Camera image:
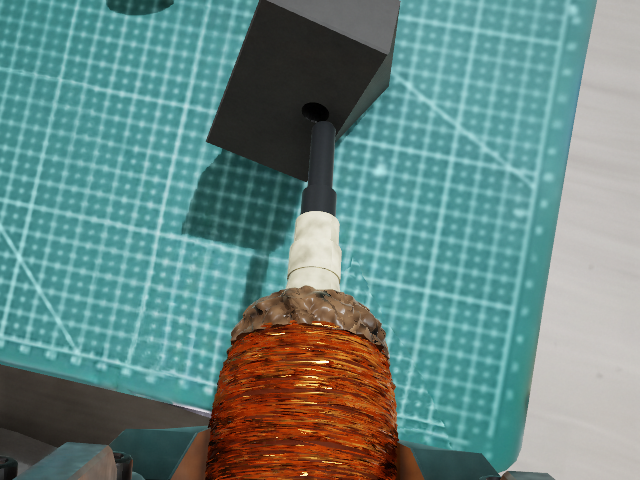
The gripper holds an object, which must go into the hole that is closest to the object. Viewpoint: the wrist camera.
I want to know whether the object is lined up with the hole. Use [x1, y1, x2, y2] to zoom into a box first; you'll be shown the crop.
[260, 60, 410, 210]
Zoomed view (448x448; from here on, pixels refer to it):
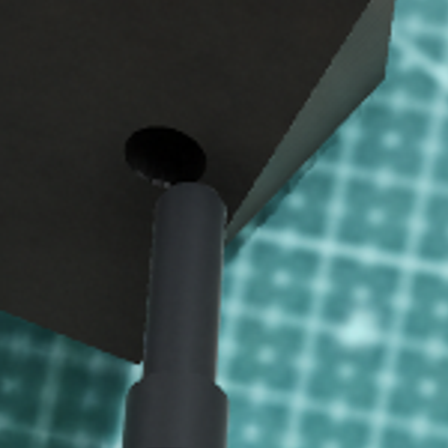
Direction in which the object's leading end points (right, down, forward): [0.05, -0.83, 0.56]

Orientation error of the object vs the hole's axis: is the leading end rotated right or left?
Left

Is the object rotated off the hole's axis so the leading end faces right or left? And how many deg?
Left, 8°

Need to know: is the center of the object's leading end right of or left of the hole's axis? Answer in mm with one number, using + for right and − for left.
3

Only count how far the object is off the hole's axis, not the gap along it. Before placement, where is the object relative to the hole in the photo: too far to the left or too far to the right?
It's too far to the right.
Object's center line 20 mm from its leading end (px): (179, 375)
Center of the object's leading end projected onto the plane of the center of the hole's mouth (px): (196, 182)
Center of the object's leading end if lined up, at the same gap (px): (159, 176)
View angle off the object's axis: 47°
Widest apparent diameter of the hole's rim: 85 px
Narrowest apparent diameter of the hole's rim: 58 px
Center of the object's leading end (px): (191, 201)
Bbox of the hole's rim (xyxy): [124, 126, 206, 187]
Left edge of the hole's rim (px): (124, 145)

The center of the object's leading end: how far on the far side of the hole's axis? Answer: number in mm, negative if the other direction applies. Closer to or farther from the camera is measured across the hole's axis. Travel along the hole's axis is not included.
2

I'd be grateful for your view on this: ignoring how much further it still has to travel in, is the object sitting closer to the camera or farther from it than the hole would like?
farther
